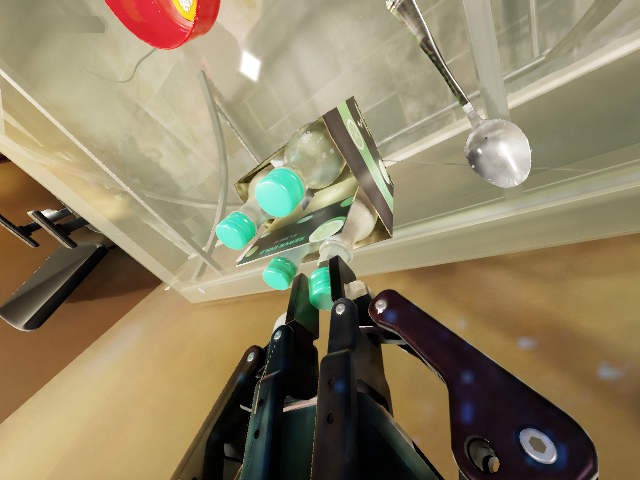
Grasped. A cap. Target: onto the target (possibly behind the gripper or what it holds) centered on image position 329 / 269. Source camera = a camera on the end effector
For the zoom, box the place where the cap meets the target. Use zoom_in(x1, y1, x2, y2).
zoom_in(280, 240, 380, 340)
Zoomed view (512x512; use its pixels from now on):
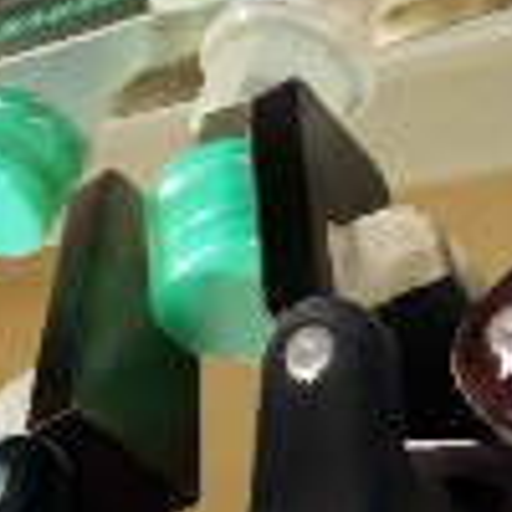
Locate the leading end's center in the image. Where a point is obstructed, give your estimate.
(239, 199)
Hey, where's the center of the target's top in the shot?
(254, 149)
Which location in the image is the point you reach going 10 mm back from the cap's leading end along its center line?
(247, 261)
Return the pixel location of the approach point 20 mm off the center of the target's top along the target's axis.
(208, 266)
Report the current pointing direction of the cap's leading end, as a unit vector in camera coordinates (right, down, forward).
[-0.07, -0.64, 0.76]
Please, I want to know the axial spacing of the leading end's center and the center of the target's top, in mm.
6.9
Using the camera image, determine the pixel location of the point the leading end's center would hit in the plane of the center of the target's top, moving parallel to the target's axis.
(254, 162)
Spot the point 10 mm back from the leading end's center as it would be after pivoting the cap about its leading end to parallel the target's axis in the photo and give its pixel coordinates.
(216, 258)
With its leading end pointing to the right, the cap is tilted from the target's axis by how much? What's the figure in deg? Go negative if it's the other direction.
-22
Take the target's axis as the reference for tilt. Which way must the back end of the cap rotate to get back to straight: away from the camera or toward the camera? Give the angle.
Away from the camera, 6°
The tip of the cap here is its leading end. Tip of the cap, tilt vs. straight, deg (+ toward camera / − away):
-6°
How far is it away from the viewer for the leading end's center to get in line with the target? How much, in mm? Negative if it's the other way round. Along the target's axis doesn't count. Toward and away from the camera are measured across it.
-2.5
